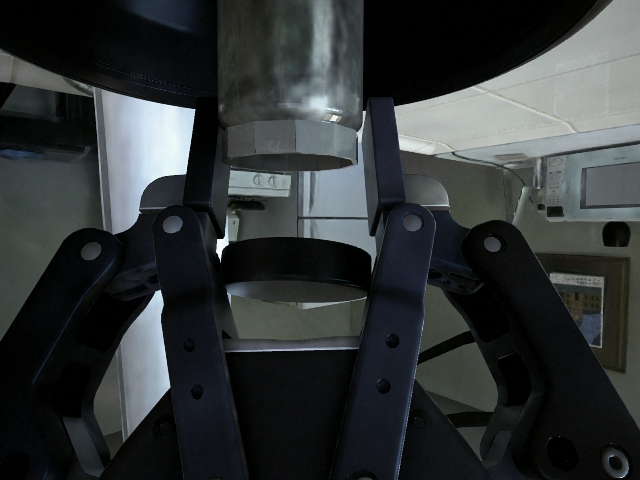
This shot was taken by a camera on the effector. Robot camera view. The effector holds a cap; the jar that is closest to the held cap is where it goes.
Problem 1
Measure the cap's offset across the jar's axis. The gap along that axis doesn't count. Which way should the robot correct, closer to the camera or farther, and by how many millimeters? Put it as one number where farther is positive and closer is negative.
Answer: -5 mm
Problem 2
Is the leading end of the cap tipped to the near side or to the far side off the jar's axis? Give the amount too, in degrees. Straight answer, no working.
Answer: 18° to the far side
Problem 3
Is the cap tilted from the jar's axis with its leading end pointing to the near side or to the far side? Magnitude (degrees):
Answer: 18° to the far side
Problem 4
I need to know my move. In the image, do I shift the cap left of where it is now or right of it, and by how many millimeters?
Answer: Left of it, 2 mm
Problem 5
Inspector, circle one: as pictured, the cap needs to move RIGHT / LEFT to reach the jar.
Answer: Left
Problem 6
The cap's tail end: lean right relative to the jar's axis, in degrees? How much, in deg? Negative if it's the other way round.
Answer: -3
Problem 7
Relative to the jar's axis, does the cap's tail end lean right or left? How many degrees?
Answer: 3° left
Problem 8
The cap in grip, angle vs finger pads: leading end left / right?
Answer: right
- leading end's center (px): [297, 256]
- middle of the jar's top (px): [291, 163]
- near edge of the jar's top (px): [290, 152]
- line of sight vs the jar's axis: 82°
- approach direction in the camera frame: [0.00, -1.00, -0.04]
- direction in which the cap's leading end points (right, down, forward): [0.03, -0.96, 0.27]
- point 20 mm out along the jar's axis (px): [291, 233]
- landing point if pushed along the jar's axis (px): [297, 166]
